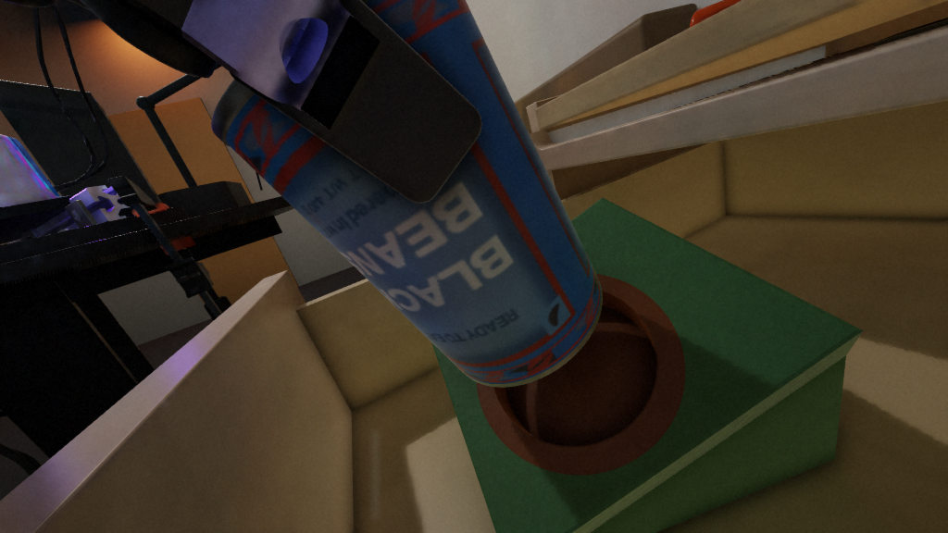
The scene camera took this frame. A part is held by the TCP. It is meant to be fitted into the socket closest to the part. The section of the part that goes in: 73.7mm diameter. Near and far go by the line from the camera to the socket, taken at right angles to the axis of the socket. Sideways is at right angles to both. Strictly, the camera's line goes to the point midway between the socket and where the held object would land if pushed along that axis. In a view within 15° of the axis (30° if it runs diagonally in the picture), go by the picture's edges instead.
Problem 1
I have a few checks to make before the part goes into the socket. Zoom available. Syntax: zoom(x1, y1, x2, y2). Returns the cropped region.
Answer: zoom(330, 140, 700, 510)
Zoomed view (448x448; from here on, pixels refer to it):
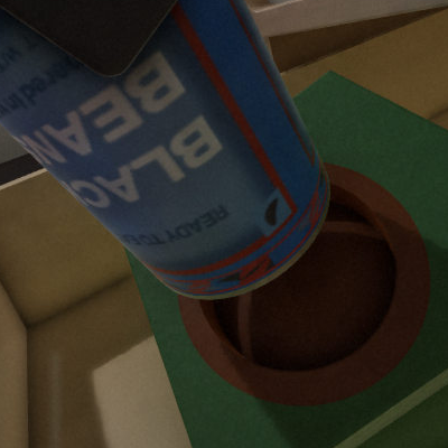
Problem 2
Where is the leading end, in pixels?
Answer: (230, 208)
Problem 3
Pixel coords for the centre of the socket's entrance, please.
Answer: (282, 259)
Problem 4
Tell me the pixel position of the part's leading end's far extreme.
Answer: (198, 166)
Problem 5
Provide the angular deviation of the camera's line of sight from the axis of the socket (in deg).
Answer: 29 degrees
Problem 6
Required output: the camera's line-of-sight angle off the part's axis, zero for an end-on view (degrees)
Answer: 49 degrees
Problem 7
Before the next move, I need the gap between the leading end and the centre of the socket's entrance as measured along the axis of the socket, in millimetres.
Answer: 22 mm
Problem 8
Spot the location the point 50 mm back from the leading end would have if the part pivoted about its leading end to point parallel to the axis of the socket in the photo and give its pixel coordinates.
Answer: (162, 122)
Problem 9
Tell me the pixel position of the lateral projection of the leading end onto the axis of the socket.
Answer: (262, 232)
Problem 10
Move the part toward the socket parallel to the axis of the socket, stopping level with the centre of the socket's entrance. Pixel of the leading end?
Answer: (251, 235)
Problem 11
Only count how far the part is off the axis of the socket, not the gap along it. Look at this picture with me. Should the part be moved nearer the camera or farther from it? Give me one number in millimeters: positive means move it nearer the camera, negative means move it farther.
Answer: +17 mm
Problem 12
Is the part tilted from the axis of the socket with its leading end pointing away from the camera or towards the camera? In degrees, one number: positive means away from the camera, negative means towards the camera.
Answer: -10
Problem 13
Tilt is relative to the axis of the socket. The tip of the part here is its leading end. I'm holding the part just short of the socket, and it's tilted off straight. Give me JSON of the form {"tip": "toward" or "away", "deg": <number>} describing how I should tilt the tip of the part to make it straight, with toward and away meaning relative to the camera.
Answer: {"tip": "away", "deg": 10}
